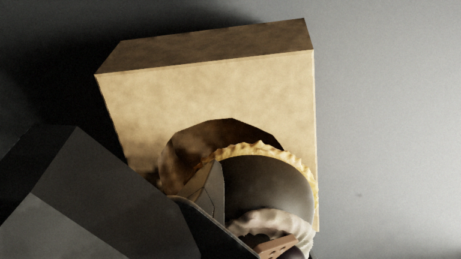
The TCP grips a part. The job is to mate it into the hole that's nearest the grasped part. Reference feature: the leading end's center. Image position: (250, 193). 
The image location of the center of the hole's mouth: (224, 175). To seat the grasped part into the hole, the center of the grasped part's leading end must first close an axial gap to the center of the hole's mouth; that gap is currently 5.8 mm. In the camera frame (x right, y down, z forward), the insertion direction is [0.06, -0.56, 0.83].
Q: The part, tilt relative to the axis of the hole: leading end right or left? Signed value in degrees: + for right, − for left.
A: -2

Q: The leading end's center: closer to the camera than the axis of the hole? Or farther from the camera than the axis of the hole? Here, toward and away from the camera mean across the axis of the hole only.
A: Farther

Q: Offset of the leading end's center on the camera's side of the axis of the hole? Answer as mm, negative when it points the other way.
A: -5.6

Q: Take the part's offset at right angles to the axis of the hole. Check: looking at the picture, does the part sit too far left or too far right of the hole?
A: Too far right

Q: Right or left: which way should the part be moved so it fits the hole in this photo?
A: left

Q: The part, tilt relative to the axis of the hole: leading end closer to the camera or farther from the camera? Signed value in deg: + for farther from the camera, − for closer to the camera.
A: 1

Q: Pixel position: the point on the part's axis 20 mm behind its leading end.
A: (251, 224)

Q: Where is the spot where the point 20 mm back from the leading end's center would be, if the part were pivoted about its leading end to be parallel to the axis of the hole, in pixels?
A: (249, 225)

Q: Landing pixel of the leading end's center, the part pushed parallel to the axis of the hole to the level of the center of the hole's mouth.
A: (250, 185)

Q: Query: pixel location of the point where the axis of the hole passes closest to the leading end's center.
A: (223, 183)
